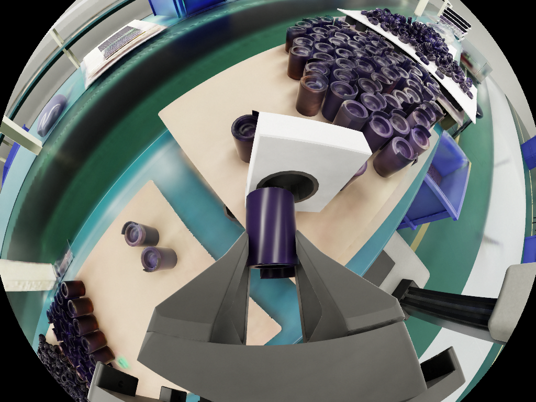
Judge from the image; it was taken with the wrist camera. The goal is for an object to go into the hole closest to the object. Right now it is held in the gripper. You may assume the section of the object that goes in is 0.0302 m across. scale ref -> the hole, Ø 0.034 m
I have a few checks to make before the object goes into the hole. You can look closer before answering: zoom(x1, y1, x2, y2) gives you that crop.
zoom(190, 140, 340, 290)
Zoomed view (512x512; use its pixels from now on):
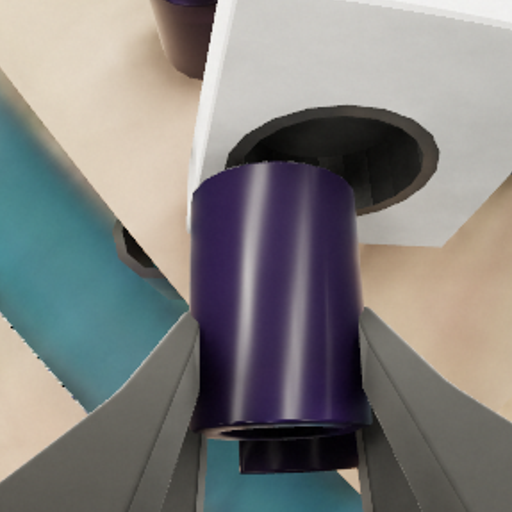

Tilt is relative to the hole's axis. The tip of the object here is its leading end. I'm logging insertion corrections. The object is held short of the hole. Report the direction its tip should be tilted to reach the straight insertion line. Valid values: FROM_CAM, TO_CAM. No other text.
FROM_CAM

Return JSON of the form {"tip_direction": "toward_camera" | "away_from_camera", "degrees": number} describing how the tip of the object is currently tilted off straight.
{"tip_direction": "toward_camera", "degrees": 3}

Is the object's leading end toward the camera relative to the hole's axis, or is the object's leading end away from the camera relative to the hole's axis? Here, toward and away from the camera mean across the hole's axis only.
Away

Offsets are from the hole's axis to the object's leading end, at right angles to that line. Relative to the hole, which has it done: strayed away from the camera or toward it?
away

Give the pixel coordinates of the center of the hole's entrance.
[332, 170]

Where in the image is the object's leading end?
[272, 198]

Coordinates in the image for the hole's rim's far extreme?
[332, 213]

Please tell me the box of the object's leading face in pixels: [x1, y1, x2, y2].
[190, 158, 353, 231]

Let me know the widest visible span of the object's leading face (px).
163 px

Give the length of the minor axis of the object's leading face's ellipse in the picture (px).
72 px

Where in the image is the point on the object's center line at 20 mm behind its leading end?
[276, 301]

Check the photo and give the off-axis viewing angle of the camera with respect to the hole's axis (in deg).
59°

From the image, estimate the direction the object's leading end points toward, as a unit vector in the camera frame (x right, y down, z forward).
[-0.03, -0.91, 0.42]

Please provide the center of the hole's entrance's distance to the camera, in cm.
12.2 cm

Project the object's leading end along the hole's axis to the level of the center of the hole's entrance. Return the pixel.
[271, 181]
